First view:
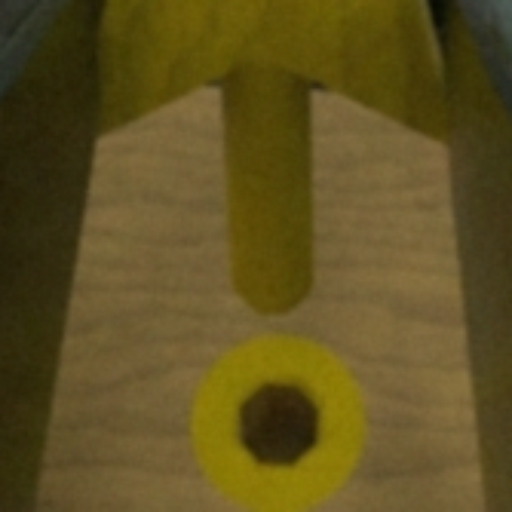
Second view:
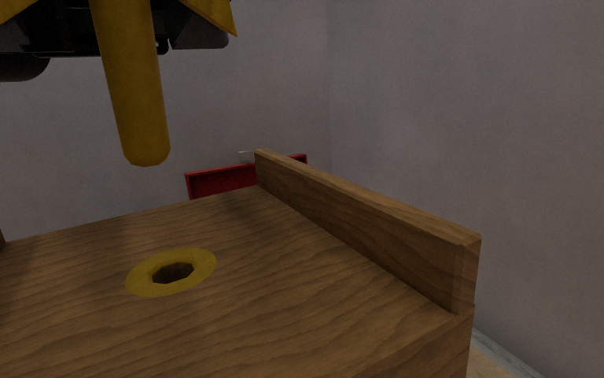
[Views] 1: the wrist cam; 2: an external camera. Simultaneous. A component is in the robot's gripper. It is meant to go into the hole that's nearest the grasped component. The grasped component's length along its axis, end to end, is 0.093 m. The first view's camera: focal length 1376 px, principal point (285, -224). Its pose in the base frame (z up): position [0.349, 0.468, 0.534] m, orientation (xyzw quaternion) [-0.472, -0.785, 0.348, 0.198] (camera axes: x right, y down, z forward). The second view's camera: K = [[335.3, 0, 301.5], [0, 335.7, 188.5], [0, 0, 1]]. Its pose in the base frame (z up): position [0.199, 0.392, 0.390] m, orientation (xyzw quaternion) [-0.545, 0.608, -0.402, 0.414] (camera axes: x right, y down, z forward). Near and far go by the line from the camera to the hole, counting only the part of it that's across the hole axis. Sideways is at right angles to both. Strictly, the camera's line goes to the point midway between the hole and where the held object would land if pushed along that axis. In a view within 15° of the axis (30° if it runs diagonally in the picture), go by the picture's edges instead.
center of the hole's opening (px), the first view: (278, 420)
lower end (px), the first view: (273, 290)
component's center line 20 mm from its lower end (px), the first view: (269, 168)
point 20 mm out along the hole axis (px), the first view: (274, 355)
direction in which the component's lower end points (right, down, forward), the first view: [0.02, 0.89, 0.47]
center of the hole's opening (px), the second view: (172, 269)
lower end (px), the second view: (148, 159)
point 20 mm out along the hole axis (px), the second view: (157, 202)
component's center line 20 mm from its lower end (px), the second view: (132, 73)
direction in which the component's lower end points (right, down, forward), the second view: [-0.08, 0.84, 0.53]
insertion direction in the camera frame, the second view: [0.06, 0.94, 0.33]
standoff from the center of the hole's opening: 31.9 mm
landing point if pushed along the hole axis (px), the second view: (174, 274)
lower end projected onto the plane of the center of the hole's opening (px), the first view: (278, 400)

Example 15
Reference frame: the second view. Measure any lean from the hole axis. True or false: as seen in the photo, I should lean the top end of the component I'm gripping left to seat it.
True

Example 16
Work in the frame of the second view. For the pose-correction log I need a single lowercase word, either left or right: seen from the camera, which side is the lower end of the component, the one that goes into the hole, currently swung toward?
left

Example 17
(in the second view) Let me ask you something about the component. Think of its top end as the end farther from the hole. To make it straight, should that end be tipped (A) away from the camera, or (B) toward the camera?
A

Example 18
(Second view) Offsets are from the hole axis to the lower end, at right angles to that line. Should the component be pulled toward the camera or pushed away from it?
pushed

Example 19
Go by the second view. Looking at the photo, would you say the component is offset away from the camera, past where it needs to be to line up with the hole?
No

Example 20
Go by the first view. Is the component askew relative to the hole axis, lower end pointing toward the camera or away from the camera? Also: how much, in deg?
15° toward

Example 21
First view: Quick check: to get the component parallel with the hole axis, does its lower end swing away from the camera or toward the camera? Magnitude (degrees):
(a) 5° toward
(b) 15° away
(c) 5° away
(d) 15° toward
b
